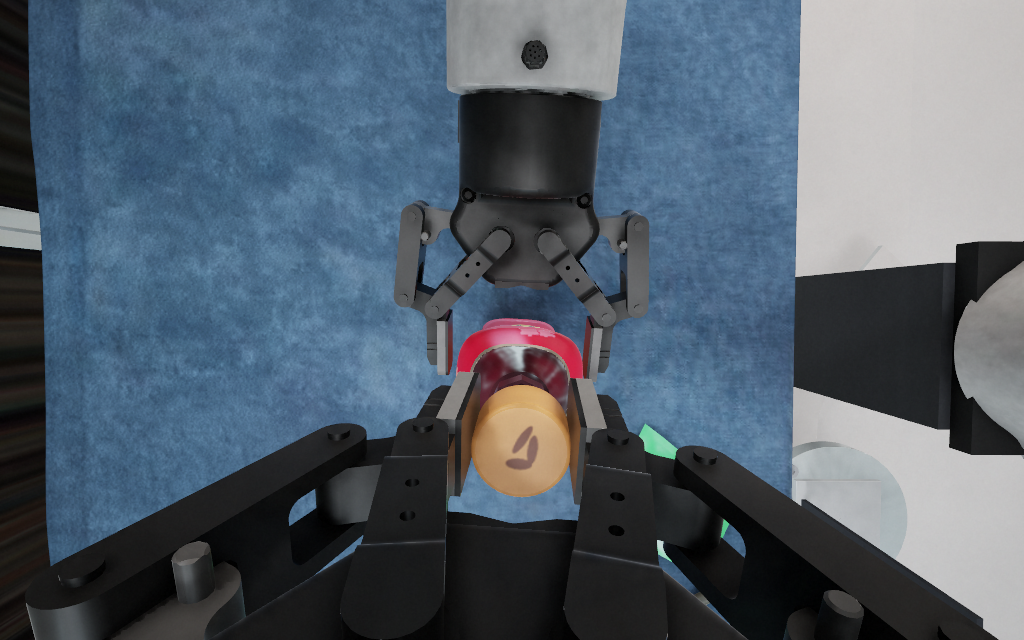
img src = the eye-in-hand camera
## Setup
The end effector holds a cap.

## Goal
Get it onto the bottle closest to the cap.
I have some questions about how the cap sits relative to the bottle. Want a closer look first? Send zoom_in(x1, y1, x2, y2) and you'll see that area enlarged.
zoom_in(450, 350, 600, 500)
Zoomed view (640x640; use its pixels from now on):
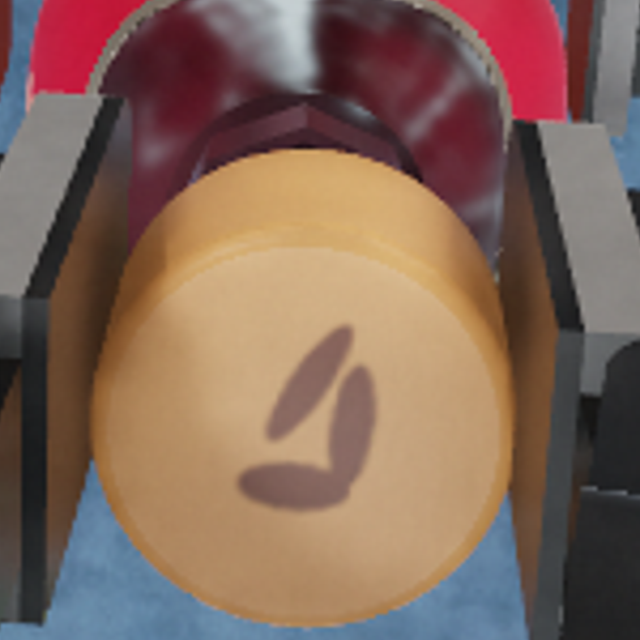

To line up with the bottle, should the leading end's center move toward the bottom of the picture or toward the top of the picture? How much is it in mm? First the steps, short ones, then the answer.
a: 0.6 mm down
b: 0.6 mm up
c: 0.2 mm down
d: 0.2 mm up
Leading end at [307, 336], bottle at [299, 262]
Gap along the axis ≈ 28.8 mm
Pushed straight on, it lands at [303, 256]
Its miss has a component of 6.9 px toward the top of the picture
Scale that way ≈ 10.88 px/mm
Offset = 6.9 / 10.88 = 0.6 mm
=> a

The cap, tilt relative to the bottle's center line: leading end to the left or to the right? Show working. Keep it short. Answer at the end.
Leading end at [307, 336]
10 mm back along its center line: [305, 389]
If it were straight, that would be at [309, 372]
The difference has a component of 4.7 px to the left
At about 13.76 px/mm, that's 4.7 / 13.76 = 0.3 mm
Its back end leans asin(0.3 / 10) = 2° that way, so its leading end points to the right
=> Right

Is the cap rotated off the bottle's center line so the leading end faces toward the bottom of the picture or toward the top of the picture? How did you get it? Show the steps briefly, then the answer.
Leading end at [307, 336]
10 mm back along its center line: [305, 389]
If it were straight, that would be at [309, 372]
The difference has a component of 17.3 px toward the bottom of the picture
At about 13.64 px/mm, that's 17.3 / 13.64 = 1.3 mm
Its back end leans asin(1.3 / 10) = 7° that way, so its leading end points toward the top of the picture
=> Up

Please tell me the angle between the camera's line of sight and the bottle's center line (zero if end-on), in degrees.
13

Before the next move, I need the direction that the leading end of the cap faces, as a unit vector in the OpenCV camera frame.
[0.04, -0.16, 0.99]
